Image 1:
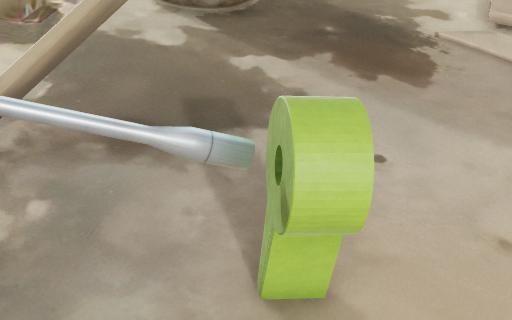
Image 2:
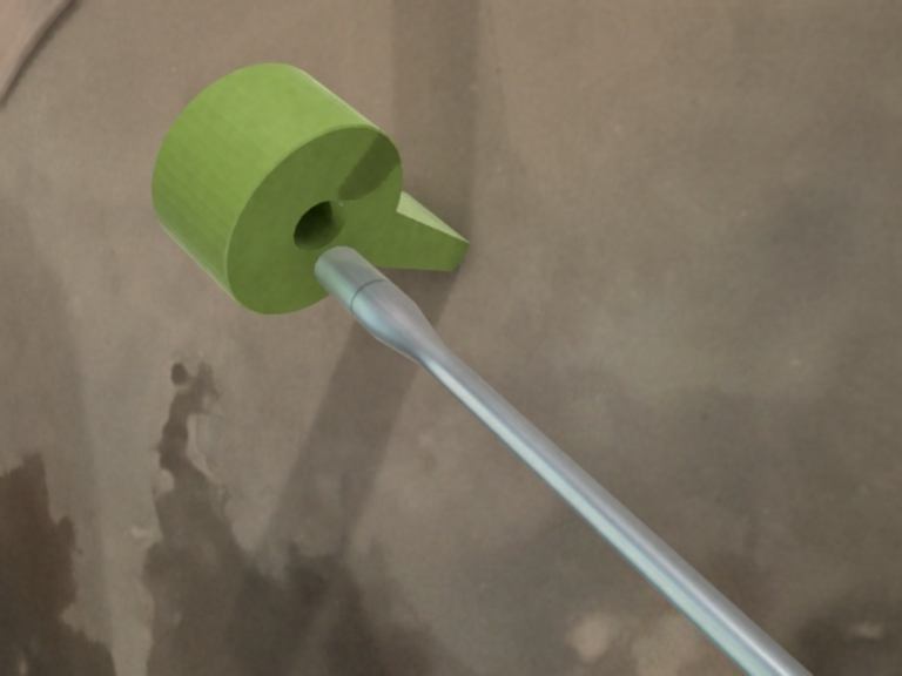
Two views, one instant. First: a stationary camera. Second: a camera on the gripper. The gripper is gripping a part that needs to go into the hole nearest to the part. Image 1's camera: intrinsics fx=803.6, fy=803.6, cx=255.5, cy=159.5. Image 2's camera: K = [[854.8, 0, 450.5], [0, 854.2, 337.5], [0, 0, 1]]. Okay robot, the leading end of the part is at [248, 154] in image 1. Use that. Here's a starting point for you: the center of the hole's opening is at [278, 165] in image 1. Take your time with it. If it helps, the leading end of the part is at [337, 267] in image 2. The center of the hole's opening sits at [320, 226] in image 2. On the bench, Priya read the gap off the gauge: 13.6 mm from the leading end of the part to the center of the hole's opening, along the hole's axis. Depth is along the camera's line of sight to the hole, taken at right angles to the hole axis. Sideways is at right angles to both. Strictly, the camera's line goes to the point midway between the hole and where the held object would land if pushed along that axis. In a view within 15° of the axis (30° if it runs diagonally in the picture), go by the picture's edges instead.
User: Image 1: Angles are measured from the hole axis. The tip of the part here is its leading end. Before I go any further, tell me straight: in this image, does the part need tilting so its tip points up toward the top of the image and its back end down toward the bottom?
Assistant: Yes
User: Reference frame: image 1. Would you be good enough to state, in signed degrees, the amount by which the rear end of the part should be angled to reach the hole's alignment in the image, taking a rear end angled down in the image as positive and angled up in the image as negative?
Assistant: +8.7°
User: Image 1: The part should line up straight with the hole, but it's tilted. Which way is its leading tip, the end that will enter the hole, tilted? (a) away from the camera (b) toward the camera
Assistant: a
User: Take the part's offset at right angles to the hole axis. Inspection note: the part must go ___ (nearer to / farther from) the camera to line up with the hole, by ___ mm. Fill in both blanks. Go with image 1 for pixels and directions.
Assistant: Nearer to, 2.9 mm
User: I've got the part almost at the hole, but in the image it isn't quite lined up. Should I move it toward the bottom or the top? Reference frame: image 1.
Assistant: bottom
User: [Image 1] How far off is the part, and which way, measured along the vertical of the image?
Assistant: 4.7 mm toward the top
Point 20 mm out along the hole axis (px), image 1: [235, 165]
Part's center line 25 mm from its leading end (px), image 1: [197, 146]
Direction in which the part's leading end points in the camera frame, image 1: [0.90, 0.15, 0.40]
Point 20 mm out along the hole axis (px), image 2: [366, 265]
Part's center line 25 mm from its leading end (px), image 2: [385, 310]
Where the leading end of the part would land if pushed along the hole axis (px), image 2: [307, 240]
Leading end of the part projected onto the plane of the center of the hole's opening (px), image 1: [277, 155]
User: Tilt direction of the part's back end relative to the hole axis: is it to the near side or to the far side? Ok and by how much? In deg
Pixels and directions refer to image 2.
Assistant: Near side, 16.2 deg
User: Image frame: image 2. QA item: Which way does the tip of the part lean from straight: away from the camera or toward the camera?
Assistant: The tip leans 16.2° away from the camera.
